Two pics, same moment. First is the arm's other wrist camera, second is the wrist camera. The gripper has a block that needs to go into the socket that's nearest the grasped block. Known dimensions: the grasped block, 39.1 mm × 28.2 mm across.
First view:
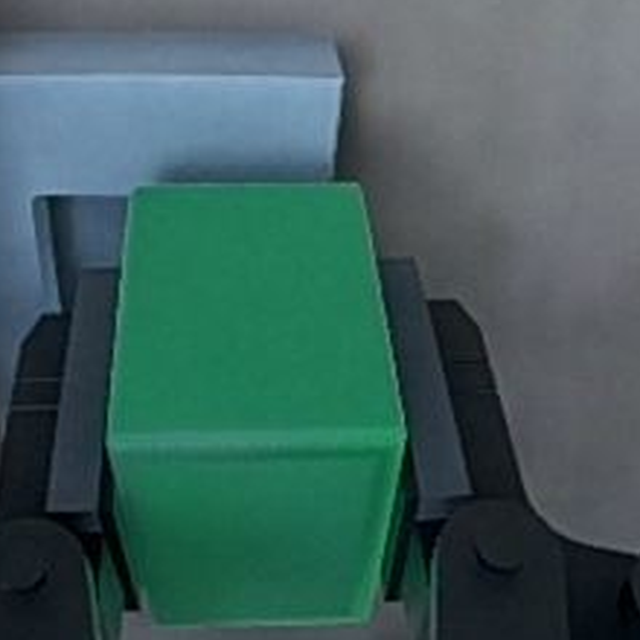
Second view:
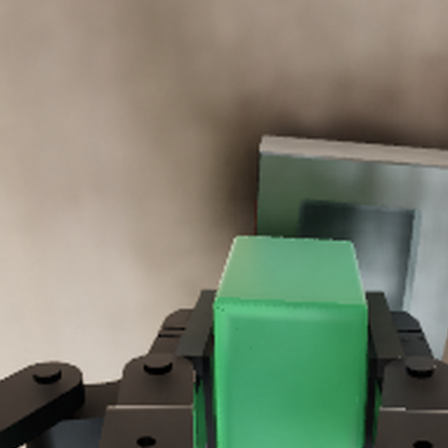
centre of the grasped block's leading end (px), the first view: [247, 294]
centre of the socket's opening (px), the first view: [145, 314]
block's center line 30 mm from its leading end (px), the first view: [254, 477]
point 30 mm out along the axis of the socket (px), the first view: [134, 473]
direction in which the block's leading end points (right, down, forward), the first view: [-0.06, -0.73, 0.68]
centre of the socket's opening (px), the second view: [355, 281]
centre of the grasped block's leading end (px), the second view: [293, 313]
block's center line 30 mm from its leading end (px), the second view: [291, 373]
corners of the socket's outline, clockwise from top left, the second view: [300, 199], [426, 208], [403, 355], [288, 348]
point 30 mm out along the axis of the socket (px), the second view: [363, 347]
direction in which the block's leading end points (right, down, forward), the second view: [-0.02, -0.21, 0.98]
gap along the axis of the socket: 4.6 mm
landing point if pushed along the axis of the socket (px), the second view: [294, 304]
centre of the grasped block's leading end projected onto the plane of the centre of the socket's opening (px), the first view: [246, 274]

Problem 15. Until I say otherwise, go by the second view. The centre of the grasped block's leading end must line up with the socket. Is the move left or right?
right

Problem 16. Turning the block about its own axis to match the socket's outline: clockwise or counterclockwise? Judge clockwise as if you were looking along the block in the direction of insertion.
clockwise

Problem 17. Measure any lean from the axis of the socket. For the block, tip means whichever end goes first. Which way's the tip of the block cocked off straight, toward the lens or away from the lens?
Away

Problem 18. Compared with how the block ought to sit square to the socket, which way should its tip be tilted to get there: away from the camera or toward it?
Toward it

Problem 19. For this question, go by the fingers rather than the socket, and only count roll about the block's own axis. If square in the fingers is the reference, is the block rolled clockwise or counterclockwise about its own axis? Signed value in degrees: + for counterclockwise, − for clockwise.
-1

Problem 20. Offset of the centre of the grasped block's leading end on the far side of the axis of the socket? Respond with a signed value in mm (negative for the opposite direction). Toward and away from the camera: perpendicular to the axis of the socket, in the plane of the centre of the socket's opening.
5.5
